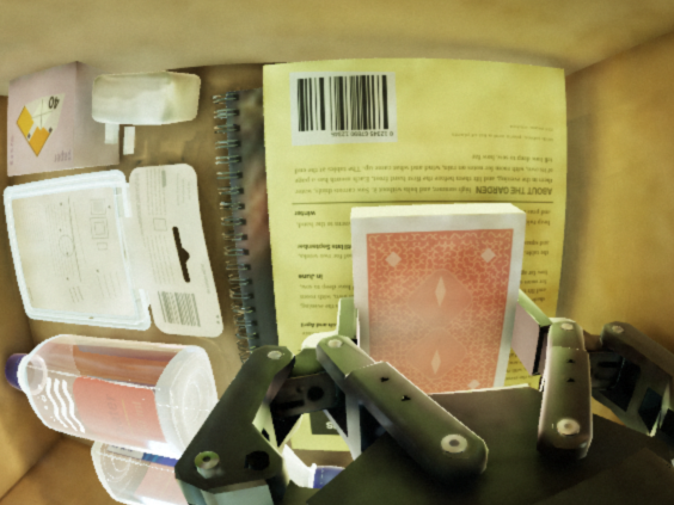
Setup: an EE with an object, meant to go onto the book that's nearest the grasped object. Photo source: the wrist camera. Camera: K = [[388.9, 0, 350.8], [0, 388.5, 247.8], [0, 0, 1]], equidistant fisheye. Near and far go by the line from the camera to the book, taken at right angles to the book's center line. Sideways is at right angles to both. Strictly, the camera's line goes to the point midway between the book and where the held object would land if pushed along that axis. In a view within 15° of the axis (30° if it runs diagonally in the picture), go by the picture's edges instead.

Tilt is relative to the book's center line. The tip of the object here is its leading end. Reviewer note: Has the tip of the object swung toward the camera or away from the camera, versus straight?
The tip has swung 5° toward the camera.
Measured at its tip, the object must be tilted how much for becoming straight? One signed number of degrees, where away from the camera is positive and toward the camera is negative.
+5°
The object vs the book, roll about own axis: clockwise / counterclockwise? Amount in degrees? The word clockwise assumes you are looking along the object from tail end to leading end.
Counterclockwise, 1 deg
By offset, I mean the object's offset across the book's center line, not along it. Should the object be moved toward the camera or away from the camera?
toward the camera
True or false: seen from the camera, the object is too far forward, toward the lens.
False
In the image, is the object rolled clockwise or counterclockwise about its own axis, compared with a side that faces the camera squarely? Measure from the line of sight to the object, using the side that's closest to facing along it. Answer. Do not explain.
Clockwise
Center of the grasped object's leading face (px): (430, 307)
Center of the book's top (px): (422, 283)
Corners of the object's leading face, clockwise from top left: (351, 206), (509, 202), (488, 384), (359, 392)
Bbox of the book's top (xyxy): [259, 65, 565, 450]
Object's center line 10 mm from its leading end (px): (434, 318)
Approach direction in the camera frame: [0.04, -0.23, 0.97]
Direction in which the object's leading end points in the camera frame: [0.02, -0.31, 0.95]
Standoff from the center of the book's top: 10.6 mm
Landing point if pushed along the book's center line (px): (427, 299)
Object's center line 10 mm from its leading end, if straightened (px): (434, 316)
